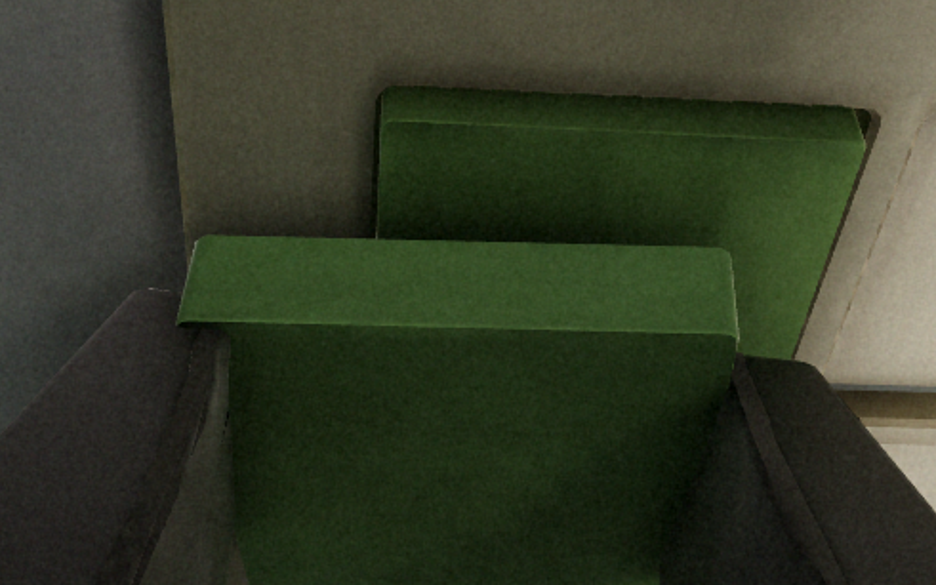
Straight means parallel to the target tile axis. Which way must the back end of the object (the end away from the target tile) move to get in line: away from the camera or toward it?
Toward it
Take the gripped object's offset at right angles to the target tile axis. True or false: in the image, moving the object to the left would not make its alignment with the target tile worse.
False
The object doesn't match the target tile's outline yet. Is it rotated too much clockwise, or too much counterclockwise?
It's rotated too much counterclockwise.
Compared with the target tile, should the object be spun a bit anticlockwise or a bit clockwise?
clockwise
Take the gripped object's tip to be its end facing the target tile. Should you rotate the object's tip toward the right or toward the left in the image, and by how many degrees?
Toward the left, 4°
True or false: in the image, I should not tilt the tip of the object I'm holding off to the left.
False
